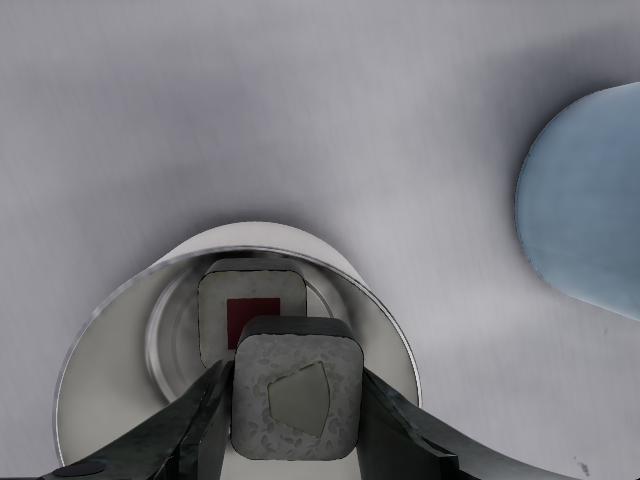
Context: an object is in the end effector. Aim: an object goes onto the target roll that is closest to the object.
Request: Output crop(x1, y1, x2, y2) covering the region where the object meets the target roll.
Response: crop(130, 160, 450, 480)
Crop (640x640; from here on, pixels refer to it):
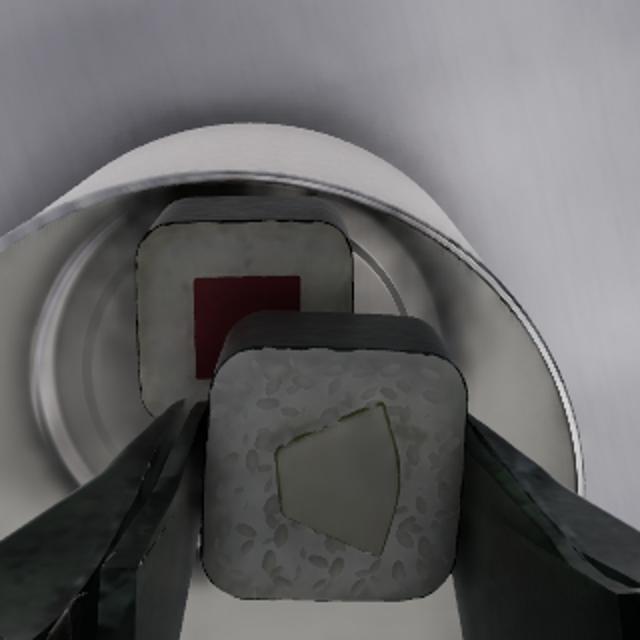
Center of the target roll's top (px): [245, 326]
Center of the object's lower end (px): [331, 419]
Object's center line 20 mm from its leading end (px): [335, 468]
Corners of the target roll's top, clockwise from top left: [130, 222], [354, 219], [353, 423], [139, 432]
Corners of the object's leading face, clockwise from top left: [225, 305], [447, 315], [432, 528], [213, 525]
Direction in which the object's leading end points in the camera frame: [-0.09, -0.06, 0.99]
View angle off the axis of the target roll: 21 degrees
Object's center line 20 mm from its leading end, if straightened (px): [336, 478]
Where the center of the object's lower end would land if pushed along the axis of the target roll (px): [328, 391]
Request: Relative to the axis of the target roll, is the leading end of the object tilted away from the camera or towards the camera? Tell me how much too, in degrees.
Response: Away, 5 degrees
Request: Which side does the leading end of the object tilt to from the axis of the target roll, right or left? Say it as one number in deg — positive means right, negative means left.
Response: 1
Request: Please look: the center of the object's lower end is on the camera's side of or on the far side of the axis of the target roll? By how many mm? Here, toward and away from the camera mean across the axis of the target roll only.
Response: Far side, 13.5 mm
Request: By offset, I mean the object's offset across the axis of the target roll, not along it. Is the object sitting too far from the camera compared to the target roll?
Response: Yes
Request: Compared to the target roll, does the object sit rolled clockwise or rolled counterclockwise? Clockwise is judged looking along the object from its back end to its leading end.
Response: Clockwise
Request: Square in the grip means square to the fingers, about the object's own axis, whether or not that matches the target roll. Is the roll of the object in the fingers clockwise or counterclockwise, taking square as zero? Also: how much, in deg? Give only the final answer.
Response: 0 degrees
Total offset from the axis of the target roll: 21.4 mm
